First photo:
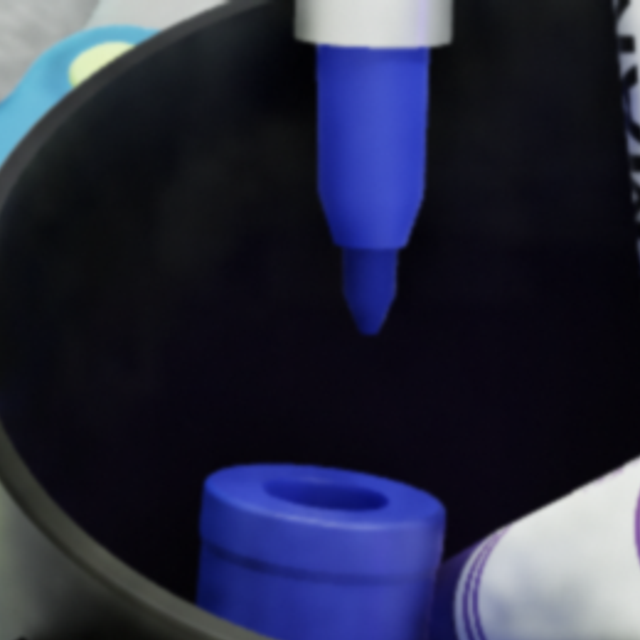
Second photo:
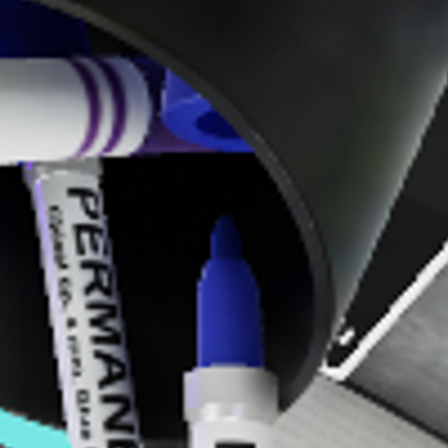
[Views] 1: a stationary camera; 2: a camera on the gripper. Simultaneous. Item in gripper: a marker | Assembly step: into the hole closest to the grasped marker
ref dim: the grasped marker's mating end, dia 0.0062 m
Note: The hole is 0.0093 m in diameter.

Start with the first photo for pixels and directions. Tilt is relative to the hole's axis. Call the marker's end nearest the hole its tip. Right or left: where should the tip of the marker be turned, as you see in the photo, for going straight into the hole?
left
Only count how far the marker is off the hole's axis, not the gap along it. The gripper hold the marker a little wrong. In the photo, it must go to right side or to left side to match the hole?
Left side
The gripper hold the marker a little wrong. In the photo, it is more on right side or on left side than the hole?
Right side
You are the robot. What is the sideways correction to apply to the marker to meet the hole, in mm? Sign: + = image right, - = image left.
-1.9 mm
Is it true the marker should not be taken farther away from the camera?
Yes
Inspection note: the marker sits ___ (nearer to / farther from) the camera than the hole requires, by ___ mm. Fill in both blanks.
Farther from, 1.5 mm
